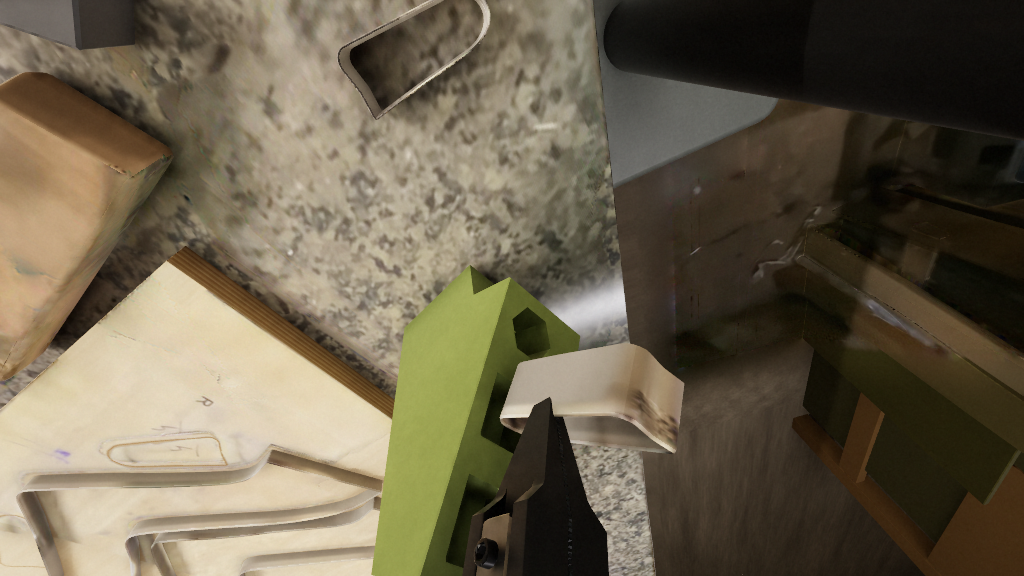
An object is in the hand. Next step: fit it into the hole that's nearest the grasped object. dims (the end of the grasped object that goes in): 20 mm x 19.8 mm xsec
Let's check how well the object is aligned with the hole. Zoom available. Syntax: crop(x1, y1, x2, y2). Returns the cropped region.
crop(400, 250, 720, 570)
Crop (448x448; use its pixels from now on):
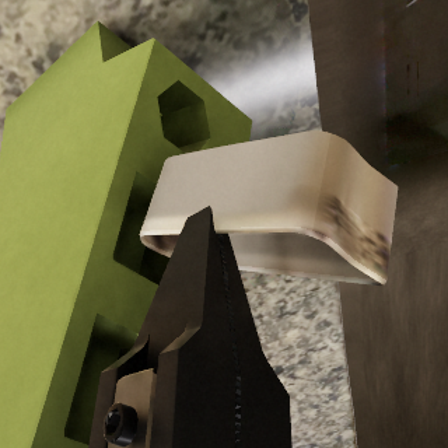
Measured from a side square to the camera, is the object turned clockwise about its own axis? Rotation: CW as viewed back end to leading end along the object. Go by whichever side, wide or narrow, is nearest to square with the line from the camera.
Yes
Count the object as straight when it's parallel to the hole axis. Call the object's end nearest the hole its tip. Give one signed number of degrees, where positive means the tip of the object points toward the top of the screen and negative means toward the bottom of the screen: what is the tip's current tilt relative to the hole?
7
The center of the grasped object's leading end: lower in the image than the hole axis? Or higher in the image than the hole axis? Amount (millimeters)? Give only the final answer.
Higher, 5 mm
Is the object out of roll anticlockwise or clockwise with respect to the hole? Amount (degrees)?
Anticlockwise, 1°
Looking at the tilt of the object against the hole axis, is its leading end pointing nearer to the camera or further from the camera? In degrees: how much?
Further, 6°
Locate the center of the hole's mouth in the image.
(157, 233)
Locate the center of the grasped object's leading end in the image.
(162, 211)
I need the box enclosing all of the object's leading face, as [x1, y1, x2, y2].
[135, 167, 186, 256]
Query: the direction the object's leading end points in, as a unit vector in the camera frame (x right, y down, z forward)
[-0.64, 0.21, 0.74]
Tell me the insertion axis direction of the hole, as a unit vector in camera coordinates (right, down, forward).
[-0.69, 0.32, 0.65]
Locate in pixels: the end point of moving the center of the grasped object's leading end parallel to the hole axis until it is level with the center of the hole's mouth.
(154, 212)
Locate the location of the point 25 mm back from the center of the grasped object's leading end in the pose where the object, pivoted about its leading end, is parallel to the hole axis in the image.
(239, 194)
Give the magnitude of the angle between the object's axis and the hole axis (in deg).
9°
